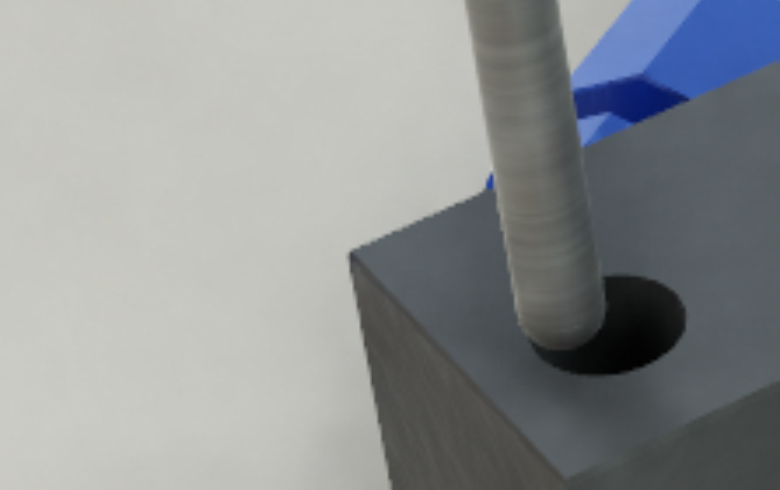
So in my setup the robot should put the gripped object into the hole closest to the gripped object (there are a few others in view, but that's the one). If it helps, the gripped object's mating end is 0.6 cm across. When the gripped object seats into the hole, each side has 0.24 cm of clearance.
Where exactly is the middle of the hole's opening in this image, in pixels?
(607, 325)
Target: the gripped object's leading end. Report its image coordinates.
(566, 340)
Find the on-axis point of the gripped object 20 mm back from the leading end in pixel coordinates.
(527, 102)
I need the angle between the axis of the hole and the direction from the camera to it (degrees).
51°
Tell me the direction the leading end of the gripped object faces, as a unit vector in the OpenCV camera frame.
[0.12, 0.75, 0.65]
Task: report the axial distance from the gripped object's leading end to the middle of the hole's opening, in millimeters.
1.0 mm
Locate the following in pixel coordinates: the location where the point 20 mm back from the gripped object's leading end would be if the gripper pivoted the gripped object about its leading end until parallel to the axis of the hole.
(529, 102)
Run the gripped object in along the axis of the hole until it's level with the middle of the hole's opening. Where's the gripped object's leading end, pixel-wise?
(568, 351)
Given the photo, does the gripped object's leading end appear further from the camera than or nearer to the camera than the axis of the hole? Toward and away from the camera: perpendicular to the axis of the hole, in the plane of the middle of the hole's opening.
nearer
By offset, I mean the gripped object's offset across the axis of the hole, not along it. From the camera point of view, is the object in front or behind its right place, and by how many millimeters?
In front, 2.2 mm
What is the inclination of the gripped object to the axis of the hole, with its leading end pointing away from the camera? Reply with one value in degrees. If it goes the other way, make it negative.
0
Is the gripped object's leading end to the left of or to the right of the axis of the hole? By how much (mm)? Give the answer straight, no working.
left, 2.9 mm
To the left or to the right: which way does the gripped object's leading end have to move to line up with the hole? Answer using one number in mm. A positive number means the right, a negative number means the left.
2.9
